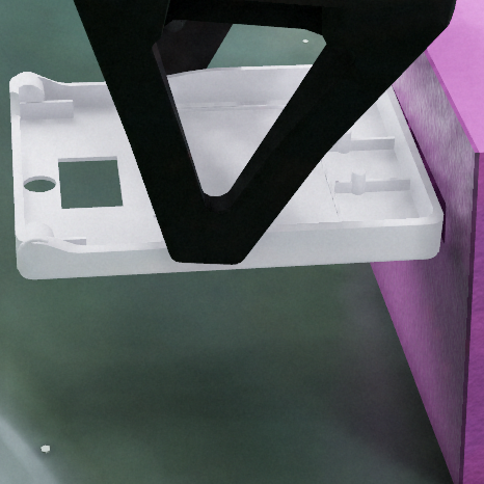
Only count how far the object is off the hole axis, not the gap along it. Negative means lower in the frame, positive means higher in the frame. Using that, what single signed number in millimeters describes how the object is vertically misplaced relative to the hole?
-3.0 mm
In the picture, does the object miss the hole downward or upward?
It misses downward in the picture.
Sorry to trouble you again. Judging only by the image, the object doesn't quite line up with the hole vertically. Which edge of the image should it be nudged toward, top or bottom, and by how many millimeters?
Top, 3.0 mm
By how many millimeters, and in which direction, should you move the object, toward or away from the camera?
6.2 mm away from the camera
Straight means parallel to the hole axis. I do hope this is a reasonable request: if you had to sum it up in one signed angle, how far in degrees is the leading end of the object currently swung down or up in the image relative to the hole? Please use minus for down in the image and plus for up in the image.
-4°
